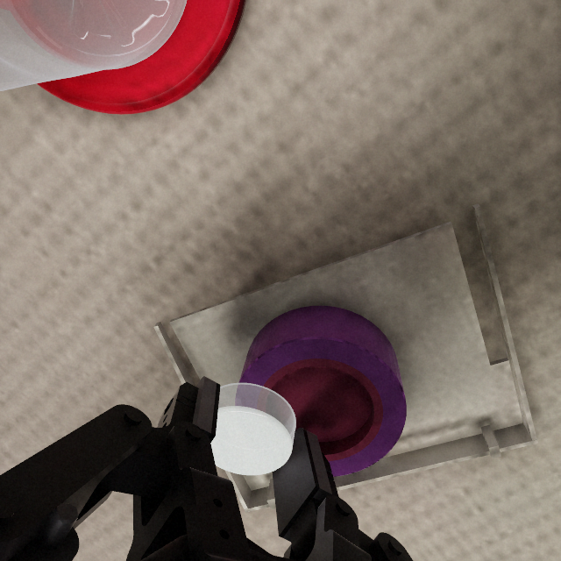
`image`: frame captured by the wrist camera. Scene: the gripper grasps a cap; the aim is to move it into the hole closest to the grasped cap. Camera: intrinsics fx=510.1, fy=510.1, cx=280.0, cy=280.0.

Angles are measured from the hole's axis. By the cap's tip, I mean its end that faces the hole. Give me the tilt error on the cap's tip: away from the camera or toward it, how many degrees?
Toward the camera, 9°
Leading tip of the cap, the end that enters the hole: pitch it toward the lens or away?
Away
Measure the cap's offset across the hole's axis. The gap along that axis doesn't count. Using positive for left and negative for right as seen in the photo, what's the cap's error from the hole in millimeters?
+27.3 mm
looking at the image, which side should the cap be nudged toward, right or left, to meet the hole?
right
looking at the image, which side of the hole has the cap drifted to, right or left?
left
